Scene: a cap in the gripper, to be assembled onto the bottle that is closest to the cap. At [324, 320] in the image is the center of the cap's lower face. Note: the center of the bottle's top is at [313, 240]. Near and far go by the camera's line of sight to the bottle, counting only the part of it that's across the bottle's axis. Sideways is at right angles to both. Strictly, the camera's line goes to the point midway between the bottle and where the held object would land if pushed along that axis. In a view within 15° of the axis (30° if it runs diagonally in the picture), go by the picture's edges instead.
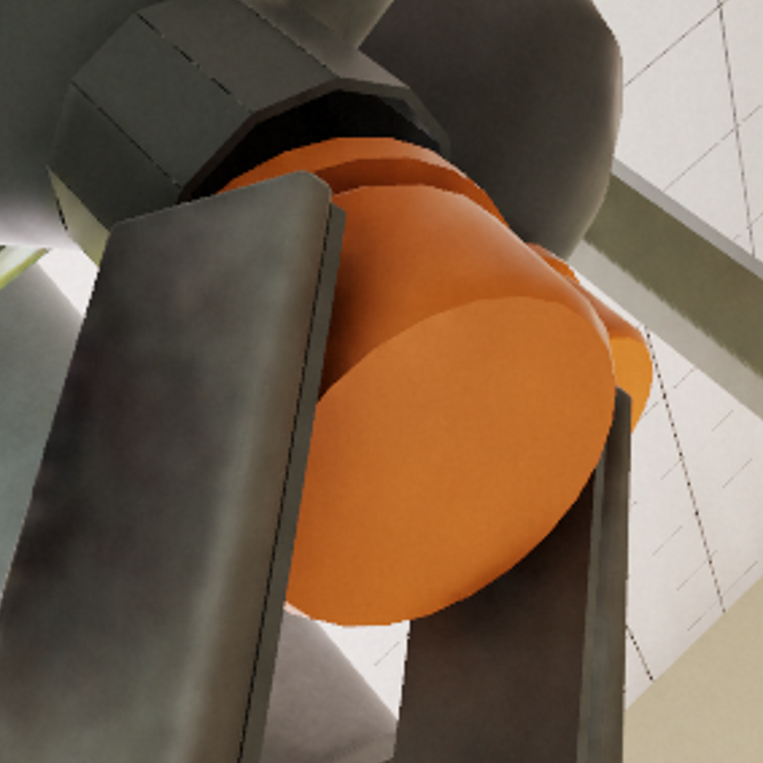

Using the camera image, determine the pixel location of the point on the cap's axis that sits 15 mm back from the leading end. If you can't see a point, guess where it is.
[387, 395]
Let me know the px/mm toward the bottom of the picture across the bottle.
8.9
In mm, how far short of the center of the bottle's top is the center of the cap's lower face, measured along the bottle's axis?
5.2 mm
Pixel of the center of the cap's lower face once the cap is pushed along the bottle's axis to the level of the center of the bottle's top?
[299, 296]
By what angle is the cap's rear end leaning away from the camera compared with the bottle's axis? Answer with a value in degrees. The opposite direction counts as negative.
-8
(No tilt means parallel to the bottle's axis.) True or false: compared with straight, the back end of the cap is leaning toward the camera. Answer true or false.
true
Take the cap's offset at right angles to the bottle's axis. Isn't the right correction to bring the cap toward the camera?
Yes
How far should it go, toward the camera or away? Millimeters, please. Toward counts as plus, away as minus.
+4.8 mm
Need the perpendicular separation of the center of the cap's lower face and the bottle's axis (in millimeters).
7.5
